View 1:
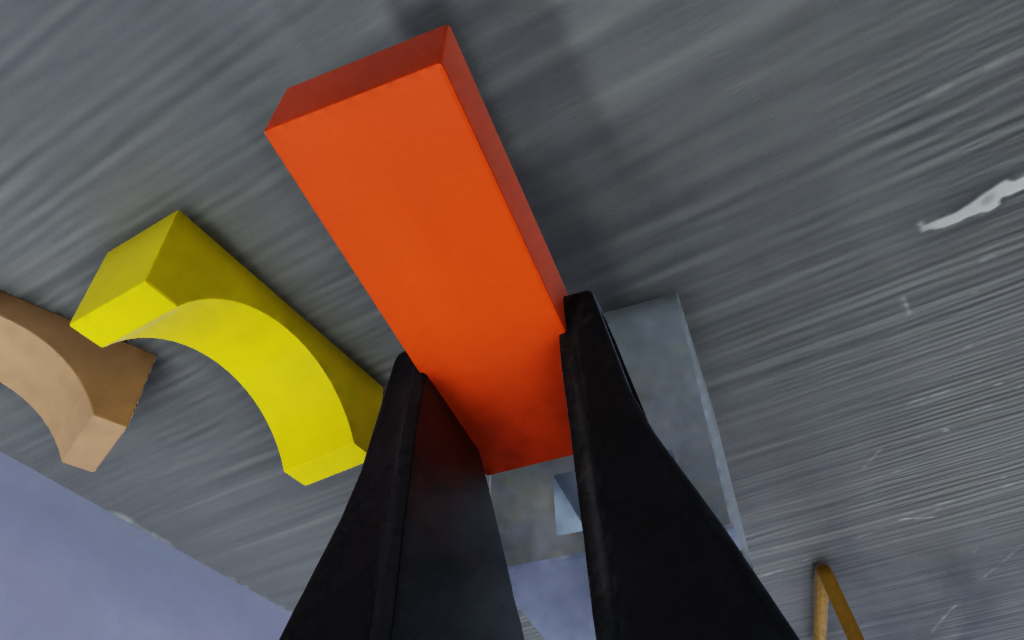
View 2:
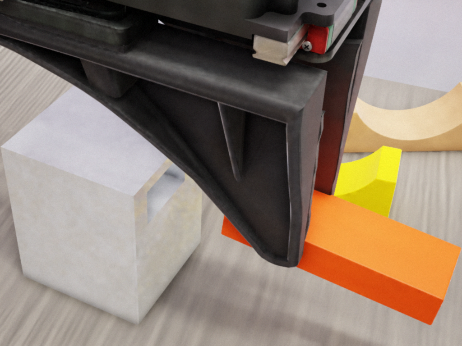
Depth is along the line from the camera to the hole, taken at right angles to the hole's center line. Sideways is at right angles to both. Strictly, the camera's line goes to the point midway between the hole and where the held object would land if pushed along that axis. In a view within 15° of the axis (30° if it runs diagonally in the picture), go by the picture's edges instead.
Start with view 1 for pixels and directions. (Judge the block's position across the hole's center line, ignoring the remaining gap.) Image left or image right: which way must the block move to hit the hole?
Image right
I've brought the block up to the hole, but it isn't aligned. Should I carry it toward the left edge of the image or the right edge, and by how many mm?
The right edge, 6.0 mm
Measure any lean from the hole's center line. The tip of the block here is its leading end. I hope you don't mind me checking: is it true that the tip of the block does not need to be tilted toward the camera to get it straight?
Yes
